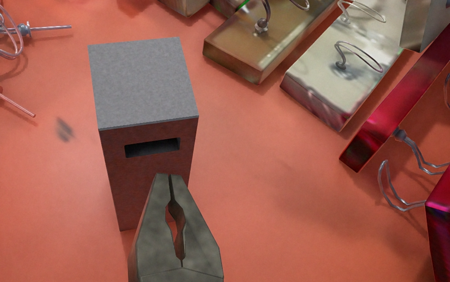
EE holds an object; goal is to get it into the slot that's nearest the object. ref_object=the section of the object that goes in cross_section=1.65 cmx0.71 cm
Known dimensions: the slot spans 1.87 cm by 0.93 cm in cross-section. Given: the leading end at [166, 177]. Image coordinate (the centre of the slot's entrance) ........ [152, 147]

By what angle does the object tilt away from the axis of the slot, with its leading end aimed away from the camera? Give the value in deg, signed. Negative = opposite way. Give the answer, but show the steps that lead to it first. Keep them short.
Leading end at [166, 177]
20 mm back along its center line: [172, 232]
If it were straight, that would be at [178, 236]
The difference has a component of 3.9 px closer to the camera
At about 1.0 px/mm, that's 3.9 / 1.0 = 3.9 mm
Its rear end leans asin(3.9 / 20) = 11° that way, so its leading end points farther from the camera
=> 11
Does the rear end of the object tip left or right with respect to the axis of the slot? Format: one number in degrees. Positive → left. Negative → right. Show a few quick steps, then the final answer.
Leading end at [166, 177]
20 mm back along its center line: [172, 232]
If it were straight, that would be at [178, 236]
The difference has a component of 5.9 px left
At about 3.38 px/mm, that's 5.9 / 3.38 = 1.7 mm
Its rear end leans asin(1.7 / 20) = 5° that way, so its leading end points right
=> 5
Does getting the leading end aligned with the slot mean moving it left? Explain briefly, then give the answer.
Leading end at [166, 177], slot at [152, 147]
Gap along the axis ≈ 12.5 mm
Pushed straight in, it lands at [160, 143]
Its miss has a component of 8.0 px right
Scale that way ≈ 3.0 px/mm
Offset = 8.0 / 3.0 = 2.7 mm
=> Yes
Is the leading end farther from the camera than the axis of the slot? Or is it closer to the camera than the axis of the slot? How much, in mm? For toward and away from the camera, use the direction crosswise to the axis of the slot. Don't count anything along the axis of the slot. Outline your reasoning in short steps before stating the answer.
Leading end at [166, 177], slot at [152, 147]
Gap along the axis ≈ 12.5 mm
Pushed straight in, it lands at [160, 143]
Its miss has a component of 2.3 px closer to the camera
Scale that way ≈ 1.41 px/mm
Offset = 2.3 / 1.41 = 1.6 mm
=> Closer, 1.6 mm
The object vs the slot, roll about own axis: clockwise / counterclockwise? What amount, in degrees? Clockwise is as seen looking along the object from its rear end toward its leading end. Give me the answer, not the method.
Clockwise, 18°
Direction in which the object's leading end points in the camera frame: [-0.16, -0.76, 0.63]
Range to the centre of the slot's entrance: 15.4 cm
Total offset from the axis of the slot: 3.1 mm
